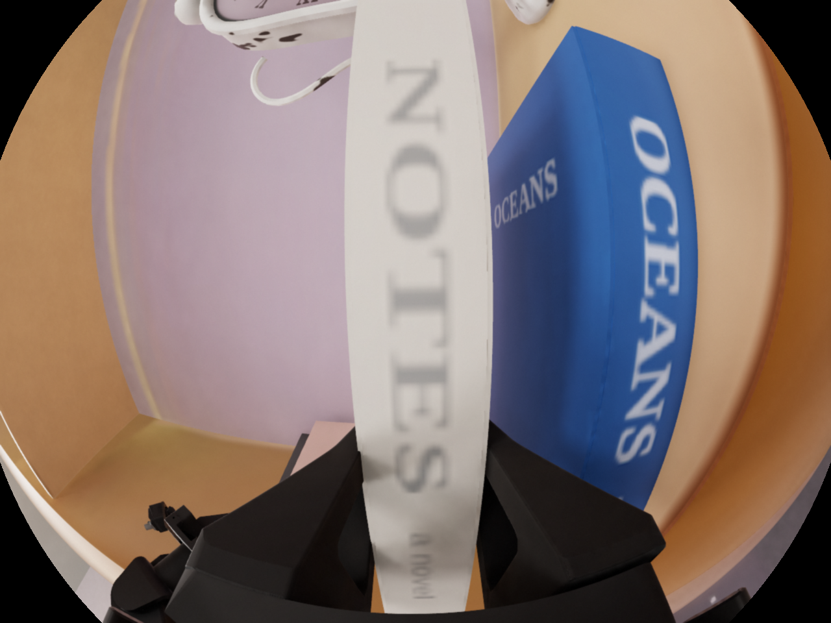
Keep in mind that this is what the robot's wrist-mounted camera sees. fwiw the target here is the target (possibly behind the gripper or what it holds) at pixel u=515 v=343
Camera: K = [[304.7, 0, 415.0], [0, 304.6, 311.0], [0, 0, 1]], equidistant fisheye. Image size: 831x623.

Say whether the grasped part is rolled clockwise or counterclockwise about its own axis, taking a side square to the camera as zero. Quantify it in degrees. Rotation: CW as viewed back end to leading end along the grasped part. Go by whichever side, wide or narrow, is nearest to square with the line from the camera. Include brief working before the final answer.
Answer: Across its leading end, its midline runs from [444, 114] to [448, 517]
Square to the camera, that would run from [441, 136] to [451, 540]
So it's rolled about 12° clockwise
Answer: 12° clockwise
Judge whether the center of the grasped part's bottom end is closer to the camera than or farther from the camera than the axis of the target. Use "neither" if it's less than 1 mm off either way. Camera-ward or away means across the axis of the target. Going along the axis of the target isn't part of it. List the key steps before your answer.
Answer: Leading end at [452, 338], target at [515, 343]
Gap along the axis ≈ 35.0 mm
Pushed straight on, it lands at [520, 337]
Its miss has a component of 4.2 px closer to the camera
Scale that way ≈ 0.62 px/mm
Offset = 4.2 / 0.62 = 6.8 mm
Answer: Closer
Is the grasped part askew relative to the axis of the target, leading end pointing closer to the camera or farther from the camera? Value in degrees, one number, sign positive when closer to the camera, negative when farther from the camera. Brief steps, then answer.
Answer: If it were straight, the grasped part would be seen about 83° from end-on
It's seen about 84° from end-on
Its back end leans 84 - 83 = 1° farther from the camera, so its leading end points closer to the camera
Answer: 1
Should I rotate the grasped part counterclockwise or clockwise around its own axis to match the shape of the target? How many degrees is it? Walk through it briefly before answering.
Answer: Across its leading end, its midline runs from [444, 114] to [448, 517]
Matched to the target, that would run from [444, 113] to [448, 515]
So it's rolled about 1° counterclockwise
Answer: 1° clockwise
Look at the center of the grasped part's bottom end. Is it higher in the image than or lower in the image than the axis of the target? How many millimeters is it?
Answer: 3.0 mm higher
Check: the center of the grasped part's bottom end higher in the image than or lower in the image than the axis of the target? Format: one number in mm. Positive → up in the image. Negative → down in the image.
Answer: 3.0
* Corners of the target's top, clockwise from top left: [571, 24], [523, 615], [474, 456], [482, 165]
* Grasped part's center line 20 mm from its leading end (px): [411, 339]
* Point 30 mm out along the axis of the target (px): [460, 344]
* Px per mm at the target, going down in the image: 1.9
